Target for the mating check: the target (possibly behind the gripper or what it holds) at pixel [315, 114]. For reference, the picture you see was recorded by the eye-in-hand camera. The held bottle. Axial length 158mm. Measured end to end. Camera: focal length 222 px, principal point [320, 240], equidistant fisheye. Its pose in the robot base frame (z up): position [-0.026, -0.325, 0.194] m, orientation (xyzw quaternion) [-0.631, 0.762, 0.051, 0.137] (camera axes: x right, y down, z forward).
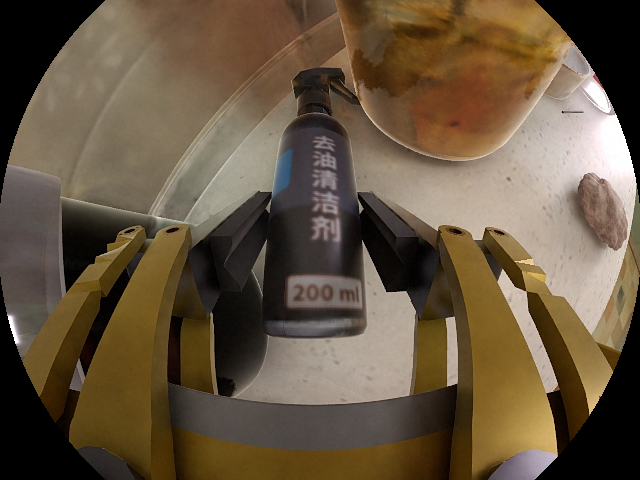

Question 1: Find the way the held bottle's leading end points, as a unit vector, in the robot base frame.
[0.95, -0.08, -0.29]
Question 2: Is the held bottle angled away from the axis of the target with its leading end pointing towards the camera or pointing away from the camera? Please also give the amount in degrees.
away, 16°
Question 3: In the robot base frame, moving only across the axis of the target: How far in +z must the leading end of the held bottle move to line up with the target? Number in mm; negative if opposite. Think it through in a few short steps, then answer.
Move right ≈ -0.2 mm, along [-0.11, -0.96, -0.25]
Move away from the camera ≈ 4.1 mm, along [0.03, 0.25, -0.97]
z: -0.2 × -0.25 + 4.1 × -0.97 = -3.9 mm
So: -3.9
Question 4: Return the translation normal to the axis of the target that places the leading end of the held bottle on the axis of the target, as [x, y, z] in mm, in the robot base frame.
[0.1, 1.2, -4.0]
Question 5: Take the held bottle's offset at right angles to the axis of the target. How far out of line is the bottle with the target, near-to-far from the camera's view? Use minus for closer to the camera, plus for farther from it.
-4.1 mm
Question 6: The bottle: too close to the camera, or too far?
Too close
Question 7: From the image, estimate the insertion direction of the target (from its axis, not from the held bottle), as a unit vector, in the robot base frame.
[0.99, -0.11, 0.00]
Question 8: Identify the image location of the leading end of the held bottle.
[315, 115]
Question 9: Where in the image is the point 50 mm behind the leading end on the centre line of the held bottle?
[314, 158]
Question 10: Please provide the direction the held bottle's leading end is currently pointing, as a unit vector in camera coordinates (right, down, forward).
[-0.01, -0.92, 0.39]
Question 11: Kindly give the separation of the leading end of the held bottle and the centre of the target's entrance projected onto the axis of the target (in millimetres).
5.2 mm
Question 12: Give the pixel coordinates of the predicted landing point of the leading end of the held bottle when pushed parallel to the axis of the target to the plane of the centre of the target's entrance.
[315, 111]
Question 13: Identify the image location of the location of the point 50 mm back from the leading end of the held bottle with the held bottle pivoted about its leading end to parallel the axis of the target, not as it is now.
[319, 169]
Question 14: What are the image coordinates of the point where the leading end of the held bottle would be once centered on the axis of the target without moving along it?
[315, 118]
